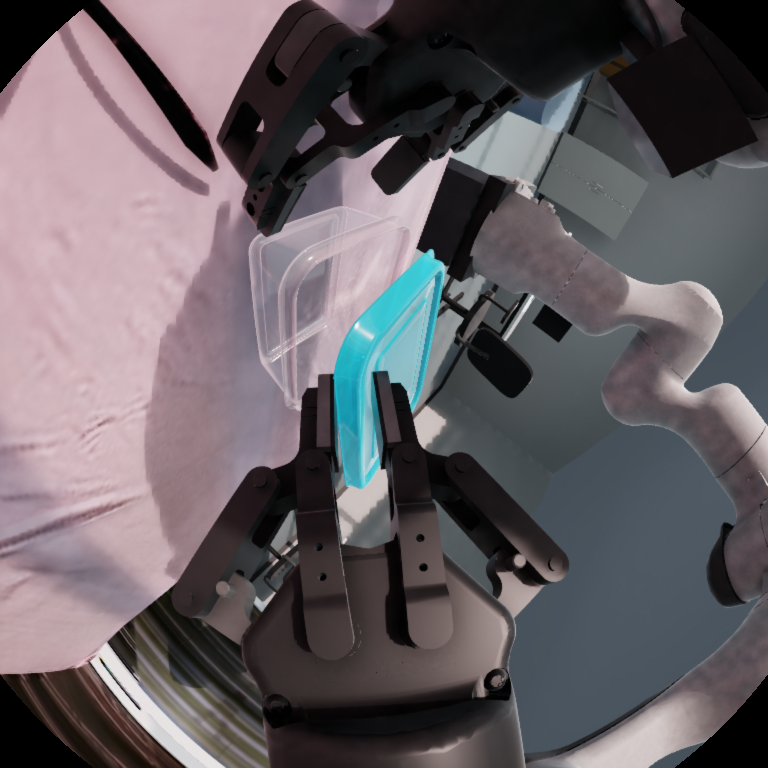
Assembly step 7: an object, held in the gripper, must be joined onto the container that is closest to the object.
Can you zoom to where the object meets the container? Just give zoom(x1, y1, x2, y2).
zoom(150, 130, 540, 520)
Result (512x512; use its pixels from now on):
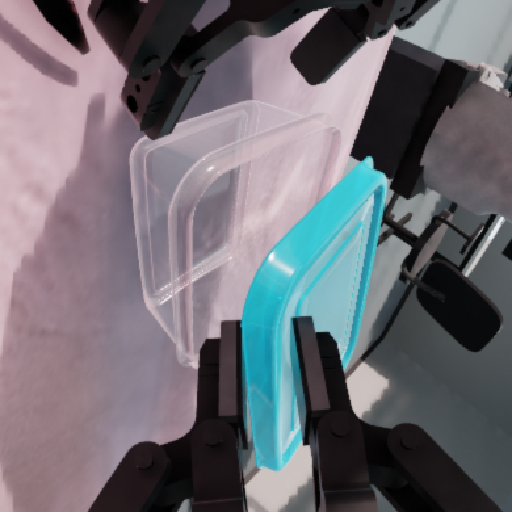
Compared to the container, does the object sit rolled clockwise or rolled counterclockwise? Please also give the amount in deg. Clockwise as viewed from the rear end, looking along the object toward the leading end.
counterclockwise, 1 degree
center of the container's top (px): (262, 256)
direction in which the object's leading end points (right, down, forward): [-0.88, -0.38, 0.27]
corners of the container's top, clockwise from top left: (188, 184), (351, 116), (300, 293), (191, 381)
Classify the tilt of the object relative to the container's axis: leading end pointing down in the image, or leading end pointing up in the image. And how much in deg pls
down, 14 degrees
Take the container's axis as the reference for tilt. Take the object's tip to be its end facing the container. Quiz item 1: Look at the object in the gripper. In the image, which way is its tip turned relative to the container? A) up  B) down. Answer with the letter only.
B
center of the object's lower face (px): (311, 328)
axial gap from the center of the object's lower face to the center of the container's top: 43.1 mm
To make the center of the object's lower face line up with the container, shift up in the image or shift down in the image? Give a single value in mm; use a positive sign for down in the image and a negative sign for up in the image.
-13.8
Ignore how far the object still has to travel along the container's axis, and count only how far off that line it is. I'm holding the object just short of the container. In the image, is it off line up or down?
down
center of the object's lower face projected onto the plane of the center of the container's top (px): (246, 278)
